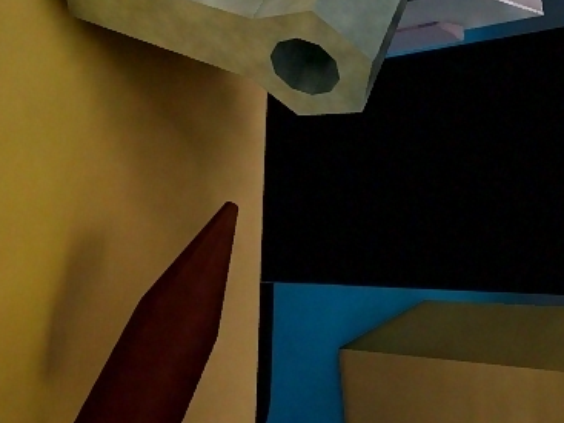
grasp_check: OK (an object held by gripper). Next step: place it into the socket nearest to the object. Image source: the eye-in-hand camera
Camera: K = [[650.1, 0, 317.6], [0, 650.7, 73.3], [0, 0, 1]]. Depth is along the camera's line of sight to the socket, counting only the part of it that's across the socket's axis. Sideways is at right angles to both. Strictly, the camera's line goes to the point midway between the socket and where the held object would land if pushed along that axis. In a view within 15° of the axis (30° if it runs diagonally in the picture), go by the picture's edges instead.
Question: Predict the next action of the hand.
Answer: Swing the object's back end 5° farther from the camera, pivoting on its leading end. Shift the object 1.6 mm farther from the camera. Then guide it straight in.
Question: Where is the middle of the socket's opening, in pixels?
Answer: x=304, y=67
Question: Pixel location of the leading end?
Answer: x=231, y=206
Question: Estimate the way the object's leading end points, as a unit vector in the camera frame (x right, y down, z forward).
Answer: [0.27, -0.62, 0.74]
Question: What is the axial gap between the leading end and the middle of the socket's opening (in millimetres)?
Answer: 29.5 mm
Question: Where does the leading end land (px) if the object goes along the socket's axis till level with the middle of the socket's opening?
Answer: x=308, y=61
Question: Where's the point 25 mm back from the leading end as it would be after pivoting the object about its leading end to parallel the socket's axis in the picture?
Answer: x=131, y=394
